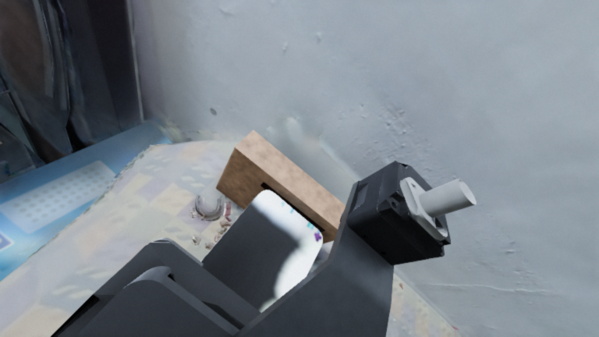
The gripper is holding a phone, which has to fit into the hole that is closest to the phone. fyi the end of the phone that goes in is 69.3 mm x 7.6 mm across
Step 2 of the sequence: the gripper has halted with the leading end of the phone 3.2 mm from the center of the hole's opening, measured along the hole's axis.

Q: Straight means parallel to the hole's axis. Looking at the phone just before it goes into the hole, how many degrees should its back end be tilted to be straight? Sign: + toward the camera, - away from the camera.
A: +6°
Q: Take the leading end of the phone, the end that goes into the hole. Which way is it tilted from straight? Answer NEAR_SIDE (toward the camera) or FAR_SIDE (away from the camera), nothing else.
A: NEAR_SIDE
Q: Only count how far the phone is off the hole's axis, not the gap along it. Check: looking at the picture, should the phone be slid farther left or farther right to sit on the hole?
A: Farther left
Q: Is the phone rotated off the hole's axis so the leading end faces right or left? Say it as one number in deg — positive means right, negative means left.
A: 4
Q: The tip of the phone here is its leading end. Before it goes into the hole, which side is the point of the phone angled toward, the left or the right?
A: It's angled toward the right.
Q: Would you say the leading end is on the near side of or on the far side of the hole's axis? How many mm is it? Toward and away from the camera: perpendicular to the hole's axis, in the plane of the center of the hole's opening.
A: 1.6 mm to the near side
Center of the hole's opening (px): [293, 208]
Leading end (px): [295, 212]
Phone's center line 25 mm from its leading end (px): [279, 236]
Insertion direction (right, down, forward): [0.42, -0.63, 0.65]
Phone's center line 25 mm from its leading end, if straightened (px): [281, 236]
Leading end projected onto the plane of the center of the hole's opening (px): [296, 209]
